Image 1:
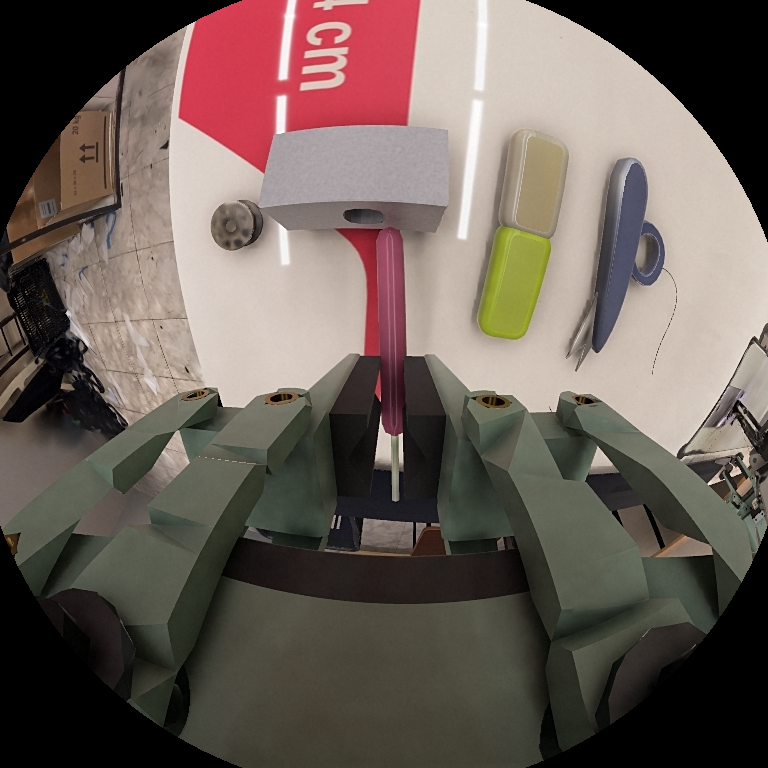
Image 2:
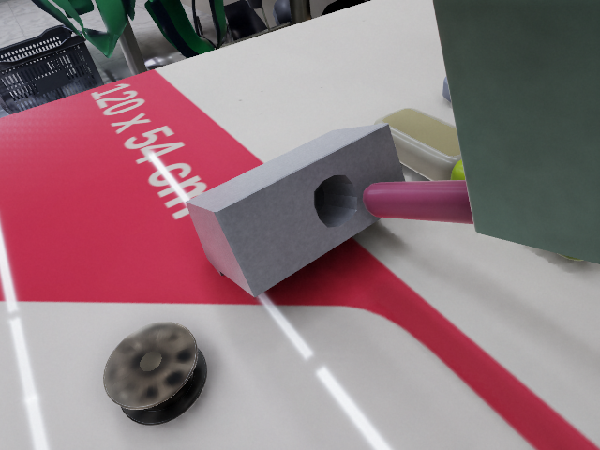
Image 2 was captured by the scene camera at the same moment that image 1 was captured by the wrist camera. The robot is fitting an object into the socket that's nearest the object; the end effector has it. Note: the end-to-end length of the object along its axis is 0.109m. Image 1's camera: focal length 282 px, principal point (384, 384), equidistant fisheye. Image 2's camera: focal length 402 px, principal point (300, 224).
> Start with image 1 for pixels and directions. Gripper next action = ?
Tilt the object's back end 5° left, pivoting on its leading end. Move the object 9.7 mm left and 2.7 mm to the near side. Then guide it straight in.
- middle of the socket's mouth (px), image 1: (364, 216)
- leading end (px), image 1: (389, 227)
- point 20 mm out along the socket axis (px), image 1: (360, 267)
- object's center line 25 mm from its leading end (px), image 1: (391, 291)
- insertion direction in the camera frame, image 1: [0.06, -0.98, -0.20]
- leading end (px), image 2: (368, 199)
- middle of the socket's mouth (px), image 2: (336, 201)
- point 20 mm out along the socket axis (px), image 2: (378, 207)
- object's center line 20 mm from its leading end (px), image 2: (418, 200)
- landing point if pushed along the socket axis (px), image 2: (362, 198)
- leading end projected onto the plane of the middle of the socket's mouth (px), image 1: (390, 221)
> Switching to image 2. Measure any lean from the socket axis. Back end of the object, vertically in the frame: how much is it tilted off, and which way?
4°, up
